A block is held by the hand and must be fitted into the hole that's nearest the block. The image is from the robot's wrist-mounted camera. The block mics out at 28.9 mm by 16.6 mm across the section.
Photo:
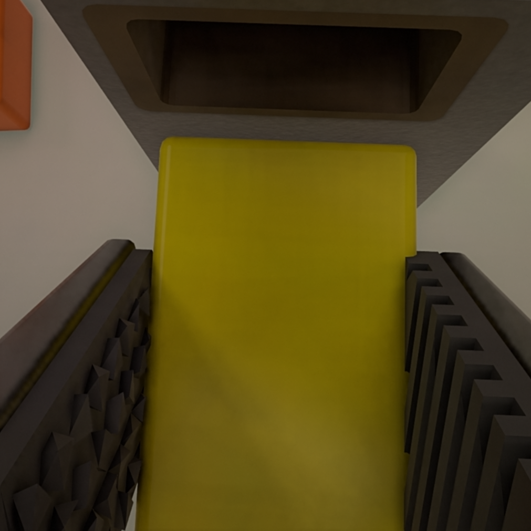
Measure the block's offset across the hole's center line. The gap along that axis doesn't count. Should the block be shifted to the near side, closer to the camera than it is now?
Yes
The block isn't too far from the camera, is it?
Yes, it is.
